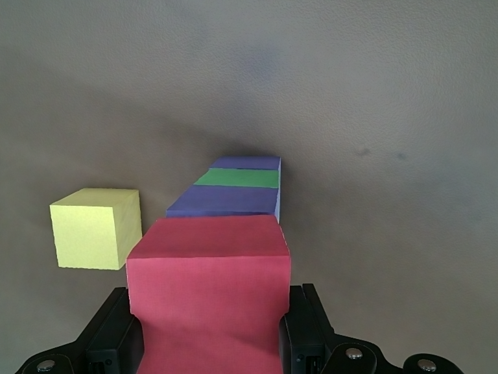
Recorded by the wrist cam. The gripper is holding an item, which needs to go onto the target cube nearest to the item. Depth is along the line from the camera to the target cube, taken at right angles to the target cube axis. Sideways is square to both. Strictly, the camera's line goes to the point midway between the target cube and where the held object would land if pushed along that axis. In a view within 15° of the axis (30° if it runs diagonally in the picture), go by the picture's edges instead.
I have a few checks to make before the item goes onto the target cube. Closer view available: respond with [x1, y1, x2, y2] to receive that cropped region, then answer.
[130, 114, 390, 374]
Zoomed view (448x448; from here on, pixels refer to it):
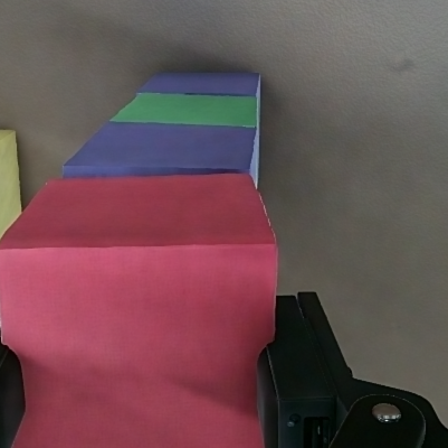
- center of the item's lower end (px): [152, 270]
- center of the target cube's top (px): [156, 257]
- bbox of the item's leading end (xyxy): [46, 171, 252, 363]
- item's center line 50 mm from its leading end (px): [142, 358]
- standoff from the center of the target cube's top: 8.1 mm
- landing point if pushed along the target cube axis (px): [157, 258]
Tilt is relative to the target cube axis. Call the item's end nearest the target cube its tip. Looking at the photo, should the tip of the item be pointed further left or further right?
It should be pointed further right.
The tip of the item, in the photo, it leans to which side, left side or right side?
left
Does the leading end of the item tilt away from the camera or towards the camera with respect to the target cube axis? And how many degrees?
away, 6°
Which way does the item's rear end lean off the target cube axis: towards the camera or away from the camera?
towards
